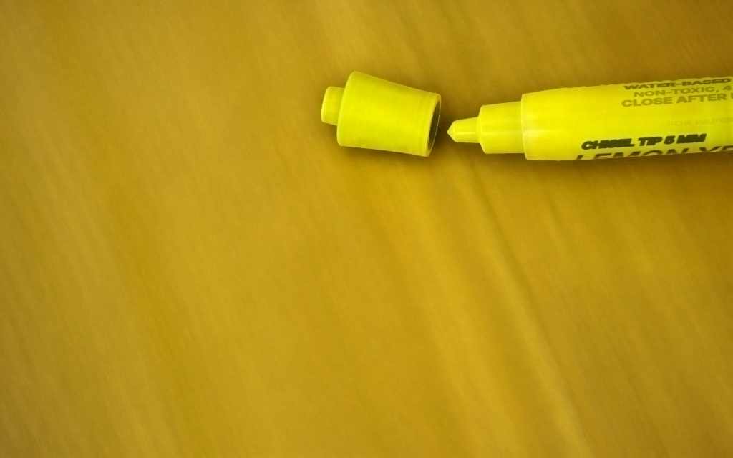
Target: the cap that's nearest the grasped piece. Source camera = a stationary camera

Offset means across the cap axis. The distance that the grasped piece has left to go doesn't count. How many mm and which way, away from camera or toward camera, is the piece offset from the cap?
3.9 mm toward the camera.

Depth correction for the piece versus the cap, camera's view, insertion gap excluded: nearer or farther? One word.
farther

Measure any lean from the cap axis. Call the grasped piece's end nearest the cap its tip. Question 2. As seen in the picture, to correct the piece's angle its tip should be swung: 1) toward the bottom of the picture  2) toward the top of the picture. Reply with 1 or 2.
2

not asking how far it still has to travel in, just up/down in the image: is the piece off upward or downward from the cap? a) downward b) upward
a

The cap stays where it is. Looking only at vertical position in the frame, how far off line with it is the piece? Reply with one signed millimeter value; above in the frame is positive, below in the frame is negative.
-0.9 mm
